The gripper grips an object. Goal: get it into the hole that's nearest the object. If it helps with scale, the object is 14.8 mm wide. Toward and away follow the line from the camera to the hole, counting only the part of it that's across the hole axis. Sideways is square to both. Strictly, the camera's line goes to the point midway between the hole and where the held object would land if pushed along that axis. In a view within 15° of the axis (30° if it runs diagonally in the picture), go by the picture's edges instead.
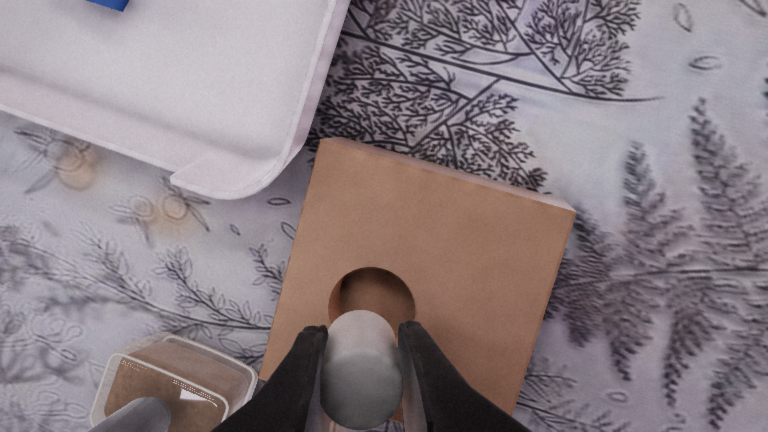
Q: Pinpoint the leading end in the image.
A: [360, 344]
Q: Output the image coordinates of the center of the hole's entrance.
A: [371, 310]
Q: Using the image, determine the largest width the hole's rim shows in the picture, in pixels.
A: 88
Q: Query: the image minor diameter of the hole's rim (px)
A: 85
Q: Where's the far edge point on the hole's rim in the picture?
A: [350, 347]
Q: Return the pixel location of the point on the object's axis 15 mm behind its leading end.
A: [360, 366]
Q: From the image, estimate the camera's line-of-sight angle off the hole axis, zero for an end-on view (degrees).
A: 16
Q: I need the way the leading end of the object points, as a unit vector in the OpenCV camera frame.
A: [-0.03, -0.10, 0.99]
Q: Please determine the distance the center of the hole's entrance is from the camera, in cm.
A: 17.5 cm
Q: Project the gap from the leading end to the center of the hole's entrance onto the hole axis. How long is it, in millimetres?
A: 17 mm
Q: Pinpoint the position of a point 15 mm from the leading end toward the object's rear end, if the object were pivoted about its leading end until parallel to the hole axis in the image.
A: [347, 367]
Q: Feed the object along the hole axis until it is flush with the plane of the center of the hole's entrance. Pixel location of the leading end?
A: [372, 322]
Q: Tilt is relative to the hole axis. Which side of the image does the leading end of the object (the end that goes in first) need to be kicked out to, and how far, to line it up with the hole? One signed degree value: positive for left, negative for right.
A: -7°
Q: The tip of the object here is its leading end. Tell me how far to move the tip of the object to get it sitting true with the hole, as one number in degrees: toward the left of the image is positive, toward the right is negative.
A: -7°
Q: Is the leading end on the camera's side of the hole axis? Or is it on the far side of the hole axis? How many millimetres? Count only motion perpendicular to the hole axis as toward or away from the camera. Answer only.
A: 3 mm to the far side
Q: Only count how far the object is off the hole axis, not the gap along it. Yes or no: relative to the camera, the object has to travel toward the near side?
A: Yes
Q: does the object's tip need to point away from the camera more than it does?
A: no
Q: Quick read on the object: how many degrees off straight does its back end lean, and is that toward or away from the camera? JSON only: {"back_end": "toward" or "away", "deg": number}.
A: {"back_end": "toward", "deg": 5}
